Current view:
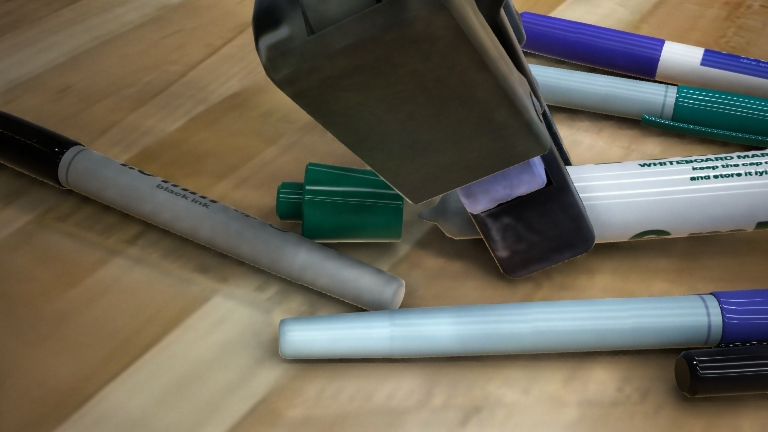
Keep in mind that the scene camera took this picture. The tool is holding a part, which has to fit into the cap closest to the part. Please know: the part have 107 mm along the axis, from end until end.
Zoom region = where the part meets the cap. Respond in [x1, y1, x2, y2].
[370, 140, 520, 290]
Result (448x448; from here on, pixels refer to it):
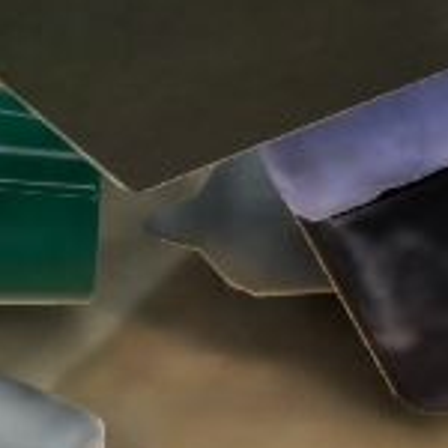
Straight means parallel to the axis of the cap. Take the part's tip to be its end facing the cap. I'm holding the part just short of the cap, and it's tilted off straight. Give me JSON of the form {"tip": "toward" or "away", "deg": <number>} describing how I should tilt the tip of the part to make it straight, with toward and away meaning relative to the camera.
{"tip": "toward", "deg": 4}
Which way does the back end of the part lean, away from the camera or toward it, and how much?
Toward the camera, 4 degrees.
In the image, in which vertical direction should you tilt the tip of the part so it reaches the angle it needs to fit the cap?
Up
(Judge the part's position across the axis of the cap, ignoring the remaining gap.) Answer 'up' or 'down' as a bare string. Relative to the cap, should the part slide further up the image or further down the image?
up
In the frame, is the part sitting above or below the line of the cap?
Below
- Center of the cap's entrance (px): (97, 201)
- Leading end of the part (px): (144, 226)
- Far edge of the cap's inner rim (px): (96, 201)
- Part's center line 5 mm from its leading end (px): (209, 221)
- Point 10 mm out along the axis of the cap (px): (228, 207)
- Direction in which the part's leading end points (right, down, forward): [-0.99, 0.08, 0.08]
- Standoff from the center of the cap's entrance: 4 mm
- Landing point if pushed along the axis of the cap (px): (95, 224)
